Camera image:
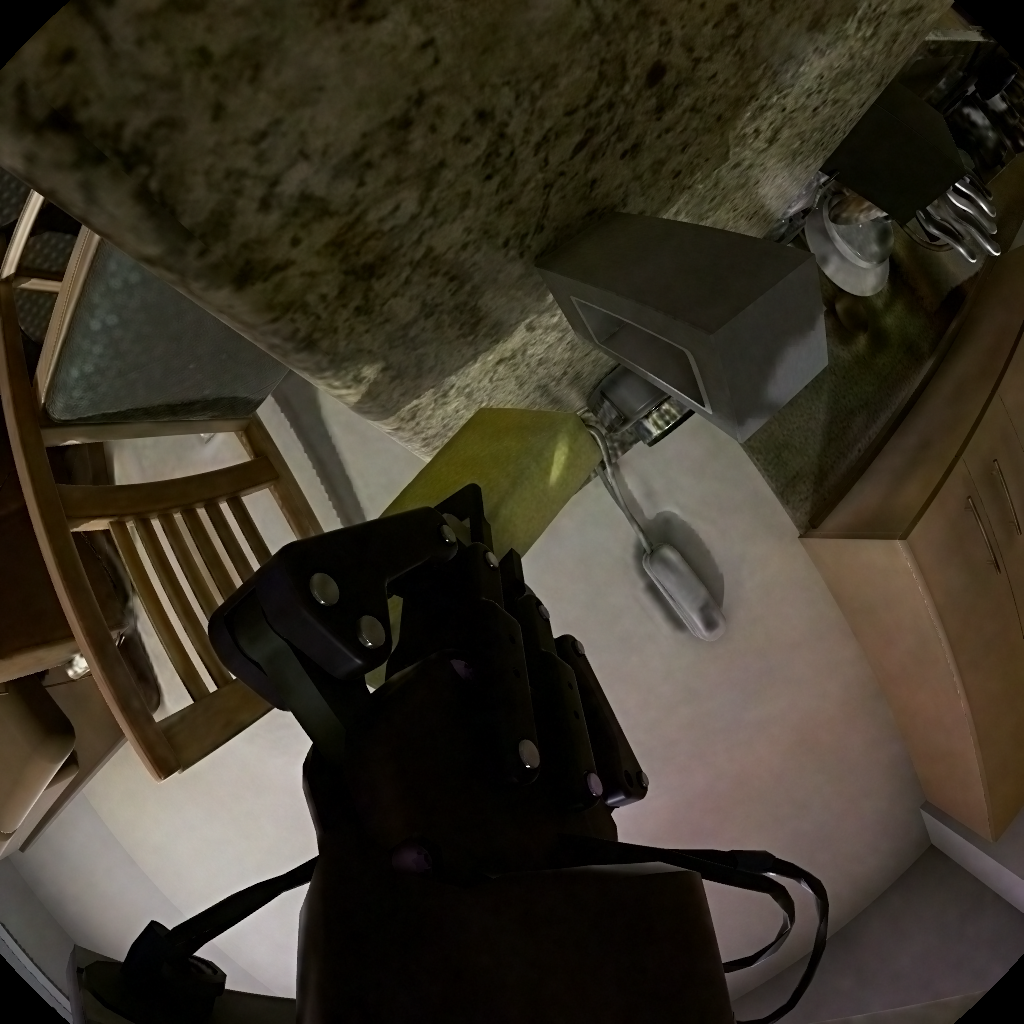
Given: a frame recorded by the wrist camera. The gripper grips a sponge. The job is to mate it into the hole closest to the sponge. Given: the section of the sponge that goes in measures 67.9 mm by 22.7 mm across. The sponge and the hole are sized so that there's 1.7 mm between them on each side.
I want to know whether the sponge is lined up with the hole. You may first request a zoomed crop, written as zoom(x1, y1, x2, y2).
zoom(410, 270, 750, 610)
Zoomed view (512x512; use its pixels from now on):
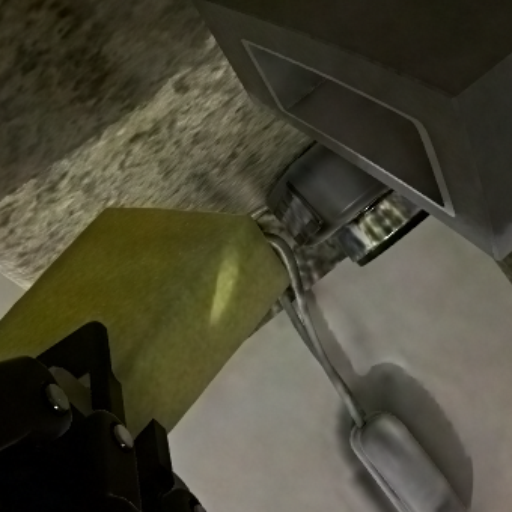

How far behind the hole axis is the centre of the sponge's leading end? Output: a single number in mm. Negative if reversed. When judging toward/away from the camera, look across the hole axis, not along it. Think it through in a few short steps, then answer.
Leading end at (191, 235), hole at (337, 114)
Gap along the axis ≈ 46.6 mm
Pushed straight in, it lands at (319, 134)
Its miss has a component of 27.1 px away from the viewer
Scale that way ≈ 1.14 px/mm
Offset = 27.1 / 1.14 = 23.8 mm
So: 23.8

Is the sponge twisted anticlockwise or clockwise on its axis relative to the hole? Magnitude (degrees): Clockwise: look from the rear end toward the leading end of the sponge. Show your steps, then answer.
Across its leading end, its midline runs from (170, 205) to (211, 263)
Matched to the hole, that would run from (174, 206) to (206, 262)
So it's rolled about 10° anticlockwise
So: anticlockwise, 10°

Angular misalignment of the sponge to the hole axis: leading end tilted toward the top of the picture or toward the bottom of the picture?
up

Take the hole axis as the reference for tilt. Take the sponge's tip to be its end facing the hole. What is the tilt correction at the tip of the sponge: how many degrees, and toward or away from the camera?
21° toward the camera

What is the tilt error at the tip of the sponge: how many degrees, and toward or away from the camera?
21° away from the camera

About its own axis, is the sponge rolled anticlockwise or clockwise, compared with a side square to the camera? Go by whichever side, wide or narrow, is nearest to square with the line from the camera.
clockwise

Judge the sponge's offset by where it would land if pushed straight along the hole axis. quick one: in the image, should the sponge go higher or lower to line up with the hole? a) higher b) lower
a

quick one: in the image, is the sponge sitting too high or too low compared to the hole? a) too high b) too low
b

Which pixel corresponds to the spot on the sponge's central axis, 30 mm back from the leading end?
(121, 313)

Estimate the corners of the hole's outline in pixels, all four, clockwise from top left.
(245, 41), (416, 122), (445, 209), (283, 110)

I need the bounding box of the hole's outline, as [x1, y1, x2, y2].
[245, 41, 445, 209]

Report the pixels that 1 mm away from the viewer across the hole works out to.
1.3

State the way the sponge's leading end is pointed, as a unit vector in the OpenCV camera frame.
[0.63, -0.74, 0.25]

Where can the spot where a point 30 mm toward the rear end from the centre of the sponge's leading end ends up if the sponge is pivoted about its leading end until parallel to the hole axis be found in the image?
(107, 303)

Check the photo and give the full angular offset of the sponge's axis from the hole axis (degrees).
22°
